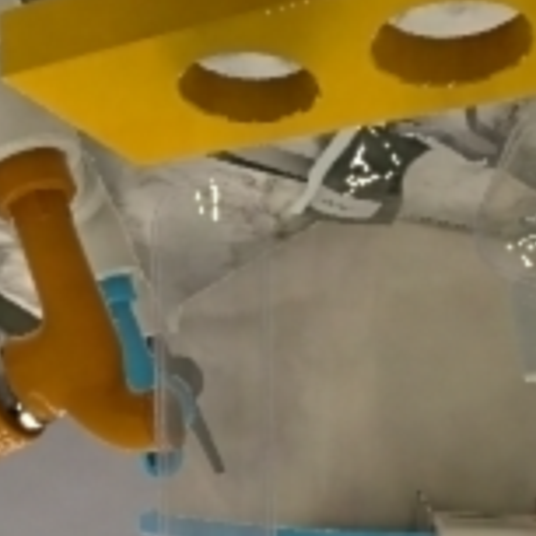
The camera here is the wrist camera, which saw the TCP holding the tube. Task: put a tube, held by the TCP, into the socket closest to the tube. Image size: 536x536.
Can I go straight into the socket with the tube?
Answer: Not yet. Swing the tube's back end 3.7° left and 2.2° to the far side, pivoting on its leading end. Move the tube 0.006 m right. Then slide it straight in.

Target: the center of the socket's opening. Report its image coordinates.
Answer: (248, 90)

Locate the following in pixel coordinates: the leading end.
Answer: (209, 178)

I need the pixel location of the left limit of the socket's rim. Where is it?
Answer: (178, 86)

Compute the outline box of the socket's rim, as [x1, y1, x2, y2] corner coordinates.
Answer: [178, 54, 318, 121]

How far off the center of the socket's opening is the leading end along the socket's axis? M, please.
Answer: 0.013 m

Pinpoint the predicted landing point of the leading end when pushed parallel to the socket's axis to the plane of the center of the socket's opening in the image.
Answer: (212, 90)

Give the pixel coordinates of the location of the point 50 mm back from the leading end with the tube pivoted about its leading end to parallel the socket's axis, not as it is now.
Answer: (197, 492)
